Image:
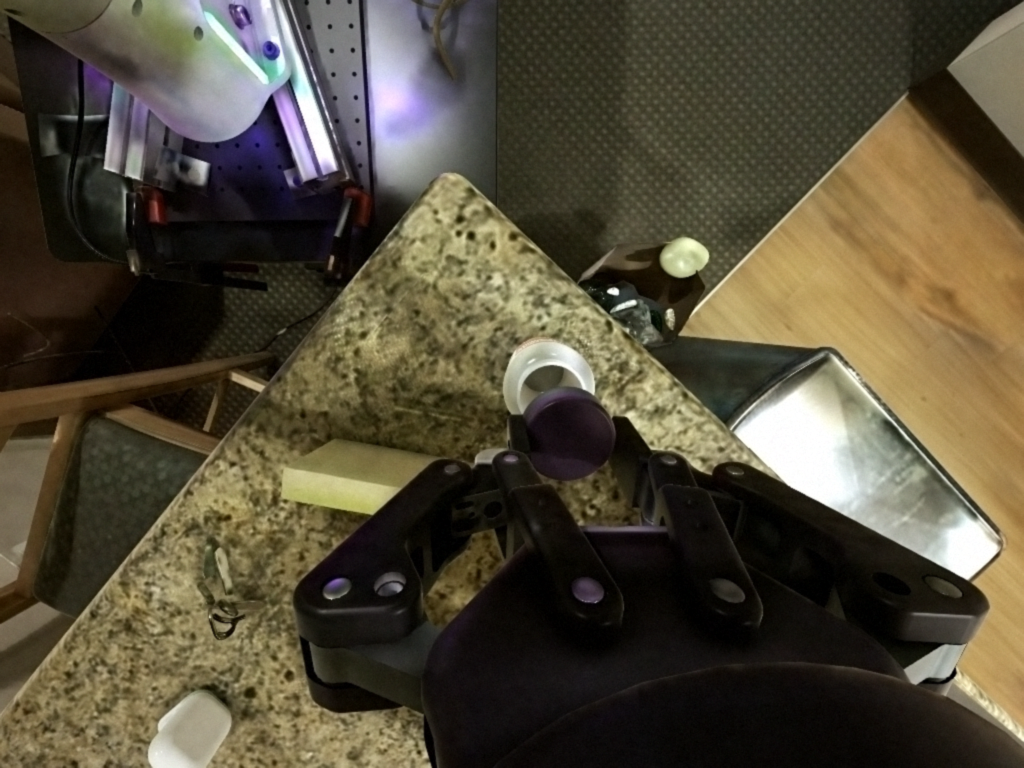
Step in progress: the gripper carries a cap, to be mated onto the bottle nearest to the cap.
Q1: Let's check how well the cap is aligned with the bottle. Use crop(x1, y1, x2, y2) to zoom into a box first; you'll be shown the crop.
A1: crop(480, 340, 650, 510)
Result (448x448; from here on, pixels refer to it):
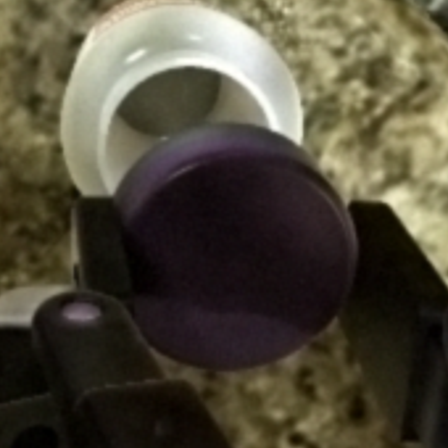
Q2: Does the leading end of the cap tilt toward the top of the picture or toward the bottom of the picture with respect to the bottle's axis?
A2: up
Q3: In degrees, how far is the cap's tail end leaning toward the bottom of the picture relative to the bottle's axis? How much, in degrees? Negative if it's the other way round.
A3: 10
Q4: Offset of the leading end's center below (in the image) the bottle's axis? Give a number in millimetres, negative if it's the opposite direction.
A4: 10.5
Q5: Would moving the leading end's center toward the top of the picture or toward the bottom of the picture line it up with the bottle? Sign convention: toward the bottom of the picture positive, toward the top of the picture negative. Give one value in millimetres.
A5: -10.5
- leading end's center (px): [220, 230]
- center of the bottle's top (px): [188, 149]
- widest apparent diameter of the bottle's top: 185 px
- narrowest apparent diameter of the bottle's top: 179 px
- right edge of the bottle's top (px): [282, 149]
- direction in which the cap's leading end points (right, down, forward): [-0.05, -0.33, 0.94]
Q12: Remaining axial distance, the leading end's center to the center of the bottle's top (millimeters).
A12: Can't tell exactly when looking along the axis: roughly 10 to 30 mm. A look from the side would help.
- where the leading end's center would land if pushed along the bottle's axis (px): [210, 204]
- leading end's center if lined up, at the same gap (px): [196, 169]
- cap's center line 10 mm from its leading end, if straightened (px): [227, 247]
